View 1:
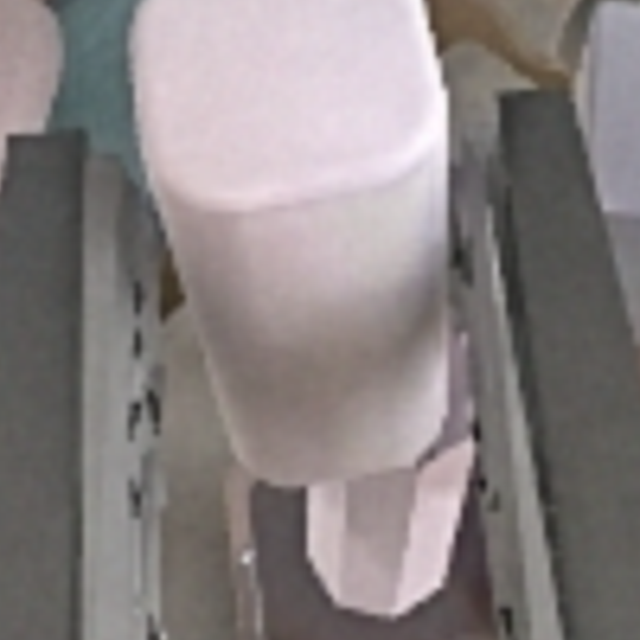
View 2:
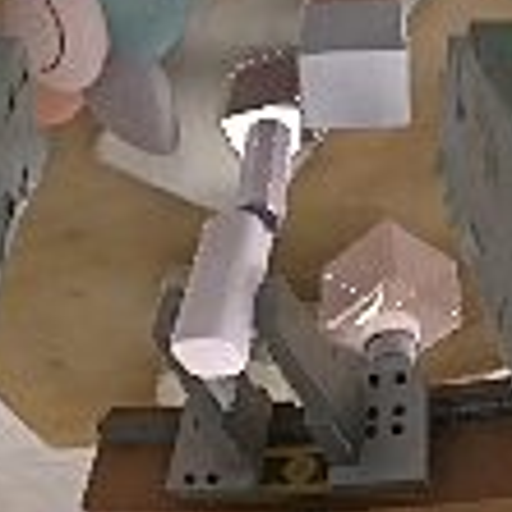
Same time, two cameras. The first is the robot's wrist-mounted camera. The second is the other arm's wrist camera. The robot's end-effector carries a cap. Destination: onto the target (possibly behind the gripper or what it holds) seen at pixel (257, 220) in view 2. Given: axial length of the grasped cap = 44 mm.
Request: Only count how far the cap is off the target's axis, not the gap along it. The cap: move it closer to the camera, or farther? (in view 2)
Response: Closer
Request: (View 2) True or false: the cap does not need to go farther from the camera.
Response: True
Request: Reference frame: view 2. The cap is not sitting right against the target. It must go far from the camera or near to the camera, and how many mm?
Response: Near to the camera, by 3 mm.
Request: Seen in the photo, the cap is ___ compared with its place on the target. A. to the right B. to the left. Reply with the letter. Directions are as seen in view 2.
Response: B
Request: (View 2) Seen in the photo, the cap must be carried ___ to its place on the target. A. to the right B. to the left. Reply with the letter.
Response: A
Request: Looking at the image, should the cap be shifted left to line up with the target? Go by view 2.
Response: No
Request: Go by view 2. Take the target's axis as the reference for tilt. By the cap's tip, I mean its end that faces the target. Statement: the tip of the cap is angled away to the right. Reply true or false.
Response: true
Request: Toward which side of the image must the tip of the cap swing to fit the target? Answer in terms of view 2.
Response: Left
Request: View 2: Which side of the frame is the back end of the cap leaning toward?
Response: Left
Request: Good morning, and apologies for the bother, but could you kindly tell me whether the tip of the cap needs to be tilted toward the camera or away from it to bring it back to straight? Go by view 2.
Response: Away
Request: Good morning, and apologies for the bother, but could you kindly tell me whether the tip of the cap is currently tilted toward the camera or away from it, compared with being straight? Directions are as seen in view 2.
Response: Toward
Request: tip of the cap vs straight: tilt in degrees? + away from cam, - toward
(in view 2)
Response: -2.3°
